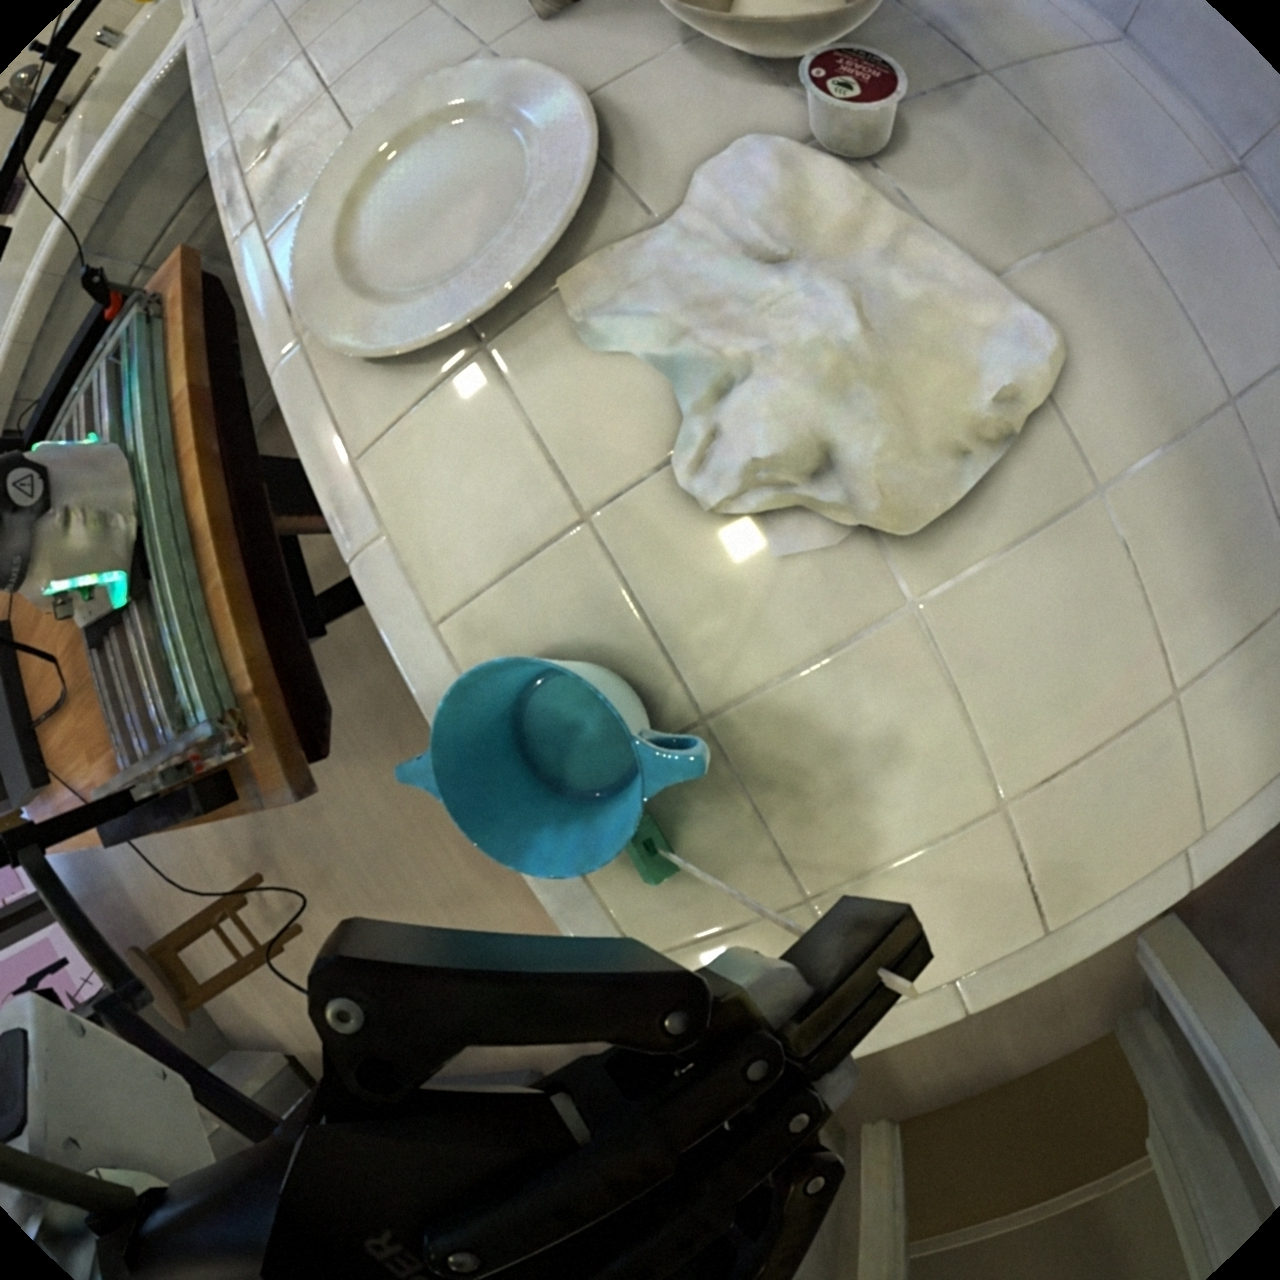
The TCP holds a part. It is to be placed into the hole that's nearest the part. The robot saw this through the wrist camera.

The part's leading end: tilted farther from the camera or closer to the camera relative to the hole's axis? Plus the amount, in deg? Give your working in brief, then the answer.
Leading end at (658, 849)
50 mm back along its center line: (692, 870)
If it were straight, that would be at (704, 856)
The difference has a component of 9.5 px closer to the camera
At about 2.44 px/mm, that's 9.5 / 2.44 = 3.9 mm
Its rear end leans asin(3.9 / 50) = 4° that way, so its leading end points farther from the camera
So: 4° farther
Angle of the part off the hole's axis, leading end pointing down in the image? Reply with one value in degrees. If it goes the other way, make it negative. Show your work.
Leading end at (658, 849)
50 mm back along its center line: (692, 870)
If it were straight, that would be at (704, 856)
The difference has a component of 16.0 px down in the image
At about 2.63 px/mm, that's 16.0 / 2.63 = 6.1 mm
Its rear end leans asin(6.1 / 50) = 7° that way, so its leading end points up in the image
So: -7
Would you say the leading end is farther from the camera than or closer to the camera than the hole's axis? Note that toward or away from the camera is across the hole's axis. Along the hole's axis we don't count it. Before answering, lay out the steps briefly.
Leading end at (658, 849), hole at (650, 847)
Gap along the axis ≈ 5.4 mm
Pushed straight in, it lands at (653, 848)
Its miss has a component of 3.6 px farther from the camera
Scale that way ≈ 2.04 px/mm
Offset = 3.6 / 2.04 = 1.8 mm
So: Farther
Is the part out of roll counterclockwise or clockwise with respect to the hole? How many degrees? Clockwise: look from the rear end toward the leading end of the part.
7° counterclockwise
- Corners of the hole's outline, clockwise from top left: (641, 841), (650, 836), (659, 852), (650, 858)
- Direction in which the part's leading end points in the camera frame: [-0.23, 0.18, 0.96]
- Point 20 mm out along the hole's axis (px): (666, 849)
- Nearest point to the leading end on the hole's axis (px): (654, 847)
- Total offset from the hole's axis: 1.8 mm
